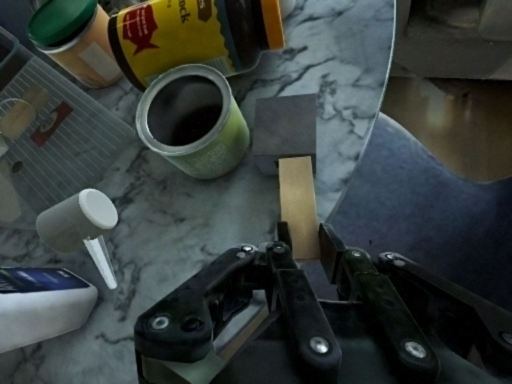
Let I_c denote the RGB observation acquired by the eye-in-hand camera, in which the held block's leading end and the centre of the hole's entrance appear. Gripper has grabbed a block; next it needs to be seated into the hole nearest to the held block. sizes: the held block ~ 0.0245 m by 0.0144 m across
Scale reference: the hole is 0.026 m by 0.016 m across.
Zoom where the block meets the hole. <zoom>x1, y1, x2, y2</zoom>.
<zoom>210, 140, 390, 320</zoom>
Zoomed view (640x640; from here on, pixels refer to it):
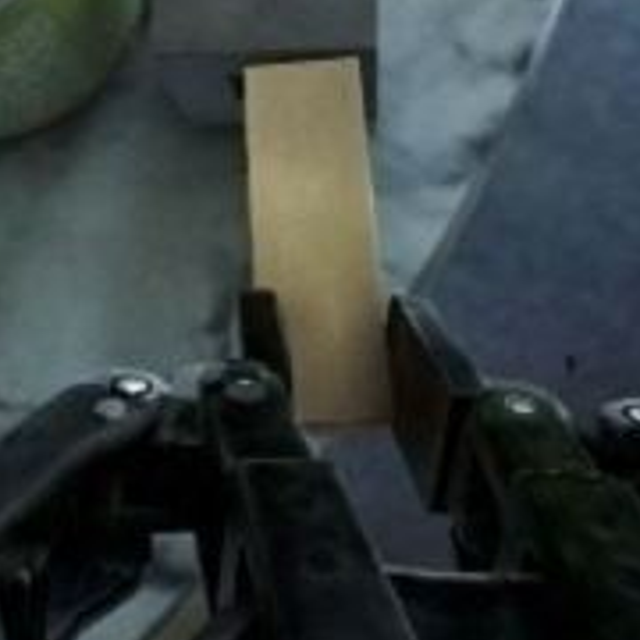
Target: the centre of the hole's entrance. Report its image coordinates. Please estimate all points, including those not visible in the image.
(285, 86)
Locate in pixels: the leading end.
(300, 77)
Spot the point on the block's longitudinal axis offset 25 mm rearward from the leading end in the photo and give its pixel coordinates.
(308, 182)
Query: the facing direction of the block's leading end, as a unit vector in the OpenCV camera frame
[0.00, -0.92, 0.39]
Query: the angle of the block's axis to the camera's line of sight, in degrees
60
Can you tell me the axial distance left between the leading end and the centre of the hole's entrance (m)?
0.0039
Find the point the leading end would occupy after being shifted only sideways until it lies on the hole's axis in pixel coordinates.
(285, 101)
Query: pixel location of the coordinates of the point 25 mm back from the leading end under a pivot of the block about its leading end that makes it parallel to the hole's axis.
(298, 187)
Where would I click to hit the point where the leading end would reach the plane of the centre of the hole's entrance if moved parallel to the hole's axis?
(301, 61)
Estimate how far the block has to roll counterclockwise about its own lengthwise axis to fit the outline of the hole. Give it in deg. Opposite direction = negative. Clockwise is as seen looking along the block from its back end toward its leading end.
3
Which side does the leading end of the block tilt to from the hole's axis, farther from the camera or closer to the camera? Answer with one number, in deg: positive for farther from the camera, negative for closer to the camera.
7
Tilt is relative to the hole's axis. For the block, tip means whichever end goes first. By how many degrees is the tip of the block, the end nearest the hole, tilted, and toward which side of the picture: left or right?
5° to the left
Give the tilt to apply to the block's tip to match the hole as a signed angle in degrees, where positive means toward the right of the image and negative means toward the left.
+5°
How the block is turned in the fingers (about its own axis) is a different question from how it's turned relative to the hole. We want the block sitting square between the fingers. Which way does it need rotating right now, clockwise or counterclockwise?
It needs rotating clockwise, by 11°.
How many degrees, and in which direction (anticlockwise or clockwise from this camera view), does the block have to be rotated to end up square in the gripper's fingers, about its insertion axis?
11°, clockwise
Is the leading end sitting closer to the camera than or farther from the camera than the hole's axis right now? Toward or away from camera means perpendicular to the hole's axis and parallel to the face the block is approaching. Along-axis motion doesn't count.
Closer
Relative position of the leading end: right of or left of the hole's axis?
Right
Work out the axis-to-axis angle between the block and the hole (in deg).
9
